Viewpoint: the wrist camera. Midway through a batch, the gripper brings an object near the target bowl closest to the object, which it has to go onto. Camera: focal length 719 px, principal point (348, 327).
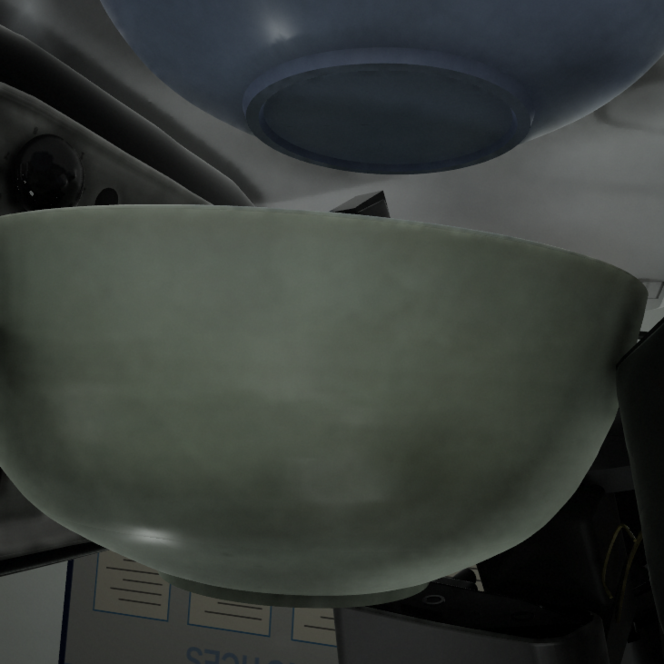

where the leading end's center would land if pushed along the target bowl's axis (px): (316, 155)
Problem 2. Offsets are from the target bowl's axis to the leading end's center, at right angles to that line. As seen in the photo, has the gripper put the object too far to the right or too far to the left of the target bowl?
It has put it too far to the left.
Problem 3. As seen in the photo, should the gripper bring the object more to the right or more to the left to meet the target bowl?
It should bring it more to the right.
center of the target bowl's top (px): (386, 129)
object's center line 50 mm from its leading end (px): (293, 532)
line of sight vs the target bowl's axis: 68°
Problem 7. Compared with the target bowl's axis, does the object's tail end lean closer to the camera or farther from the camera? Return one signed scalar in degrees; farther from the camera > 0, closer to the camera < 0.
1
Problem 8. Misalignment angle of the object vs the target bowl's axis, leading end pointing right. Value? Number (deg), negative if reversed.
1
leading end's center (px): (309, 286)
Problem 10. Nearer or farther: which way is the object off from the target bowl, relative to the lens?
Farther
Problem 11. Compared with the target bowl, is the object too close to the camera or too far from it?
Too far
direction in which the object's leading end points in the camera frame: [0.06, -0.99, 0.10]
